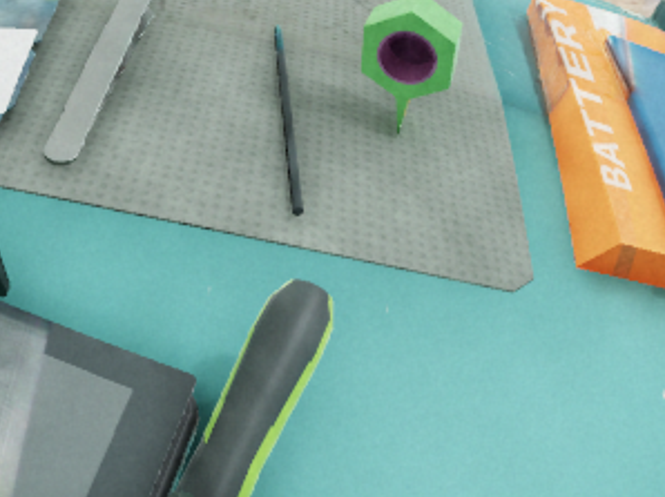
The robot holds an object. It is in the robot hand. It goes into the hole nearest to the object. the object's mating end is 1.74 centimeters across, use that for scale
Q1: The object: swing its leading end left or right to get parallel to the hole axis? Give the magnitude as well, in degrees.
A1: Left, 3 degrees
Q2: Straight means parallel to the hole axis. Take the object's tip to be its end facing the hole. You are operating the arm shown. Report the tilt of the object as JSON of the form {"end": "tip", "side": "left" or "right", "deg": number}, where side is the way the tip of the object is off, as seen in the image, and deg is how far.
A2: {"end": "tip", "side": "right", "deg": 3}
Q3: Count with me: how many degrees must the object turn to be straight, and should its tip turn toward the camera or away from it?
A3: 15 degrees, away from the camera.
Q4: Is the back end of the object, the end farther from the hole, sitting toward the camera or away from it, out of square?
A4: Away from it
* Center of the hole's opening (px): [406, 58]
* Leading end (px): [311, 290]
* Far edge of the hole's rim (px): [397, 79]
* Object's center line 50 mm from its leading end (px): [221, 478]
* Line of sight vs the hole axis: 31 degrees
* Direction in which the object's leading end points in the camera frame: [0.38, -0.80, 0.45]
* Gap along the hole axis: 115.7 mm
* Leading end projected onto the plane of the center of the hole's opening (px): [408, 59]
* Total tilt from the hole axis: 15 degrees
